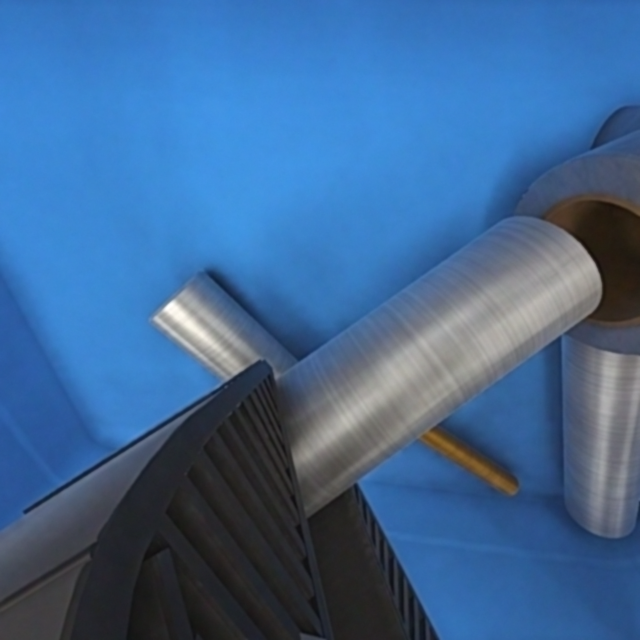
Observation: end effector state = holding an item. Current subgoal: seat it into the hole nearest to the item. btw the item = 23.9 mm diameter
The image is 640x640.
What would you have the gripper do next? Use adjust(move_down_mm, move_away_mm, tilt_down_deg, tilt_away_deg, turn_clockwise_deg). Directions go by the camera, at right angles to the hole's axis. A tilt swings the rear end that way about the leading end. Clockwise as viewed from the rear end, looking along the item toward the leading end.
adjust(3.6, -0.2, -10, -5, 0)

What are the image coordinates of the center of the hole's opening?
[589, 263]

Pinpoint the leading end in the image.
[540, 266]

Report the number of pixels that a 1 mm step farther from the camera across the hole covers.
4.7

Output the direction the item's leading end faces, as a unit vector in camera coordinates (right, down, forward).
[0.82, -0.57, 0.04]

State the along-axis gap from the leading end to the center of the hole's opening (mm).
9.2 mm

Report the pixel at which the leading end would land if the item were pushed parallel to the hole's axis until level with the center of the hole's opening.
[578, 249]

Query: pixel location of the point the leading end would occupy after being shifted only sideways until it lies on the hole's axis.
[550, 282]

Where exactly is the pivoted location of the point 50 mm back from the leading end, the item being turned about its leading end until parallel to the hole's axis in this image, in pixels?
[312, 373]
